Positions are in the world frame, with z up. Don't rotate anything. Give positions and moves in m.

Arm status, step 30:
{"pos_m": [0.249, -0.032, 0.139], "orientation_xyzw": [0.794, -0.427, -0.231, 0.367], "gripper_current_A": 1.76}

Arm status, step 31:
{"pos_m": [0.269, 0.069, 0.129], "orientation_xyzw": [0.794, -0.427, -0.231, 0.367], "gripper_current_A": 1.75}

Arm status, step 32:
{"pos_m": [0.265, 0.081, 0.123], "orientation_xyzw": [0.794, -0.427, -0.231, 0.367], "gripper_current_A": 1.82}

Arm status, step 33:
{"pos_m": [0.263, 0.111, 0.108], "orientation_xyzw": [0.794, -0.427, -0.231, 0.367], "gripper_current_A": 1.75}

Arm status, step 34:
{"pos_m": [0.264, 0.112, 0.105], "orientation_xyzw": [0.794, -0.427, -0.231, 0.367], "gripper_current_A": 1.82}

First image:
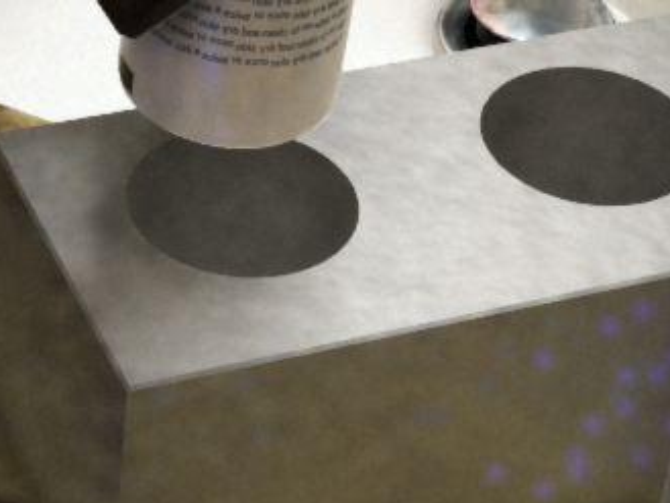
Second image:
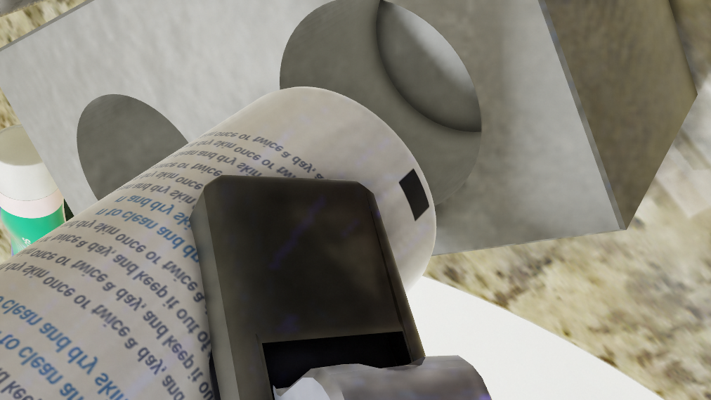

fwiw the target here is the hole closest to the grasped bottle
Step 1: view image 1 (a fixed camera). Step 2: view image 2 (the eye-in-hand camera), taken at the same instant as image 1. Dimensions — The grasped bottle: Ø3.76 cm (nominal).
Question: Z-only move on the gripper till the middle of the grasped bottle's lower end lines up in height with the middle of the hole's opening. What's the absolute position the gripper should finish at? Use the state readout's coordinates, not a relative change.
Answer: [0.264, 0.112, 0.085]
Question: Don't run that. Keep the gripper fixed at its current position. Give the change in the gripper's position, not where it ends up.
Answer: [0.000, 0.000, 0.000]
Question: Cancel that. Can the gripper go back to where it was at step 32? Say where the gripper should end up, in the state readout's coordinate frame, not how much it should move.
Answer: [0.265, 0.081, 0.123]
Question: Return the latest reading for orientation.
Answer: [0.794, -0.427, -0.231, 0.367]
